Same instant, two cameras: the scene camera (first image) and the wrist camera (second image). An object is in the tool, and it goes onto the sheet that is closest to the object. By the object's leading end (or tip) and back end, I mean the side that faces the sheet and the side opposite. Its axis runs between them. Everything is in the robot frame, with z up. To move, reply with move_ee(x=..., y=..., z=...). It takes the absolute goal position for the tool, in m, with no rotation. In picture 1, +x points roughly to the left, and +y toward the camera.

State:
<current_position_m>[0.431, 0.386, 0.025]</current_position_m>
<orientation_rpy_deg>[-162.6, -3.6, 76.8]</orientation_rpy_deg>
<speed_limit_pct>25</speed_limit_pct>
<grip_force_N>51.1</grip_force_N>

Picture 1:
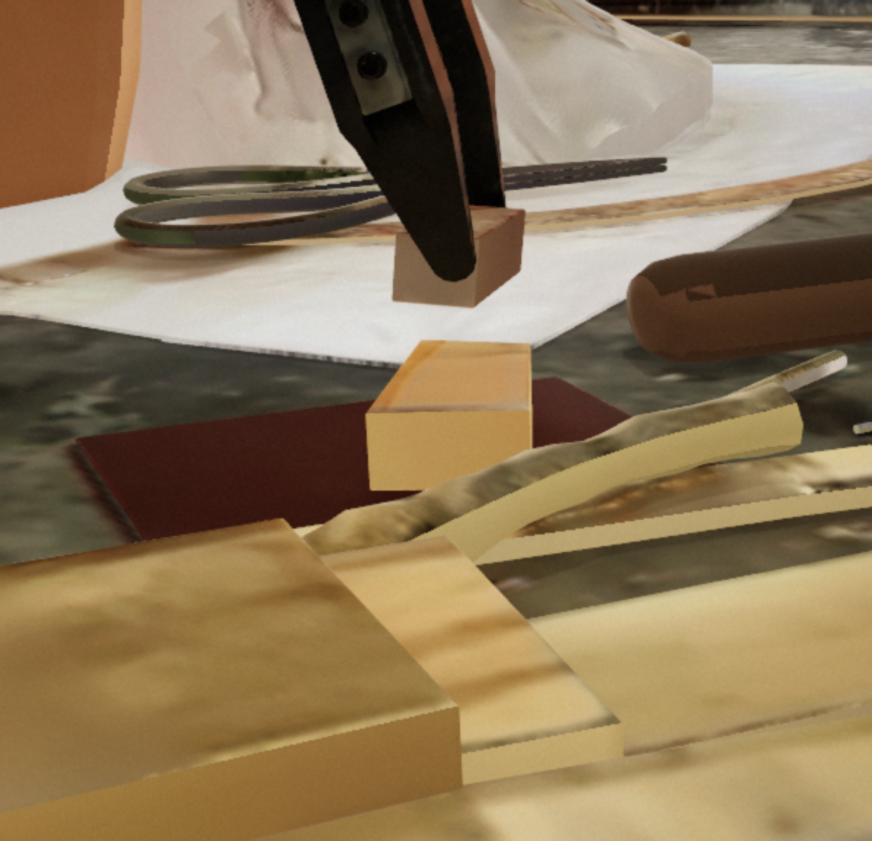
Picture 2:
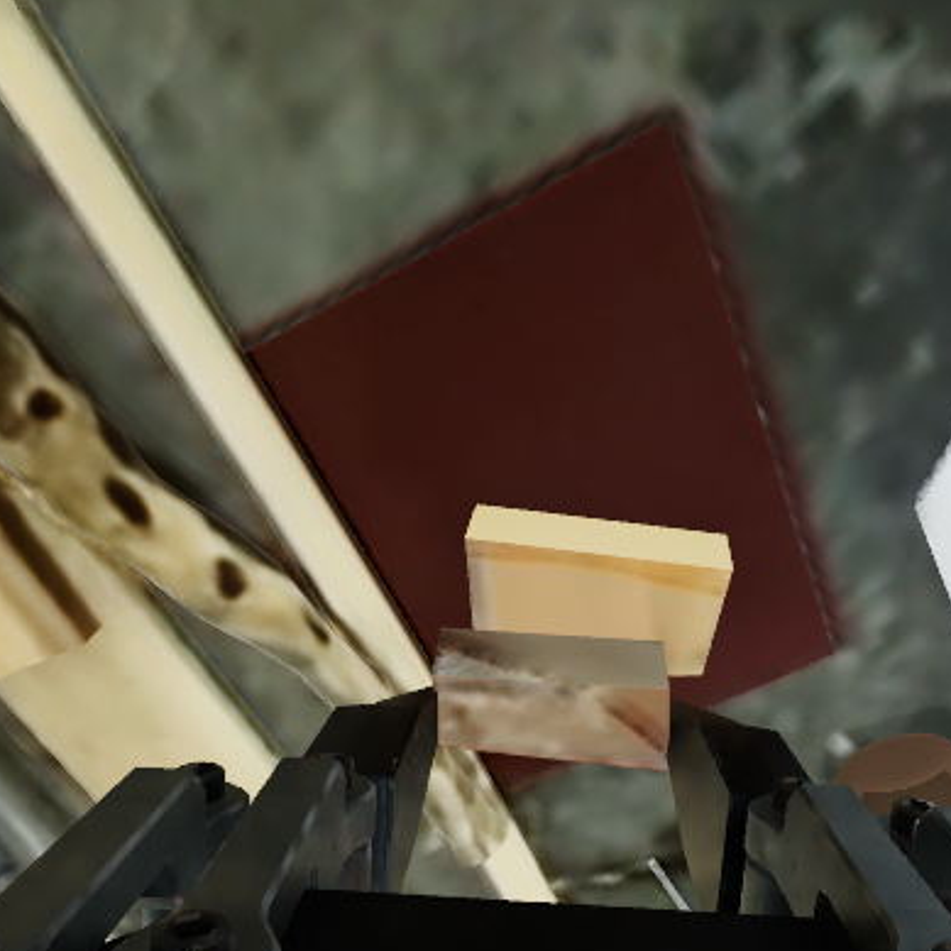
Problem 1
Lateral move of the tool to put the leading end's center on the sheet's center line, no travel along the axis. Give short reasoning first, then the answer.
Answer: Now at [0.431, 0.386, 0.025]
Move by [0.015, -0.003, 0.000]
x: 0.431 + 0.015 = 0.446
y: 0.386 - 0.003 = 0.383
z: 0.025 + 0.000 = 0.025
Final answer: move_ee(x=0.446, y=0.383, z=0.025)
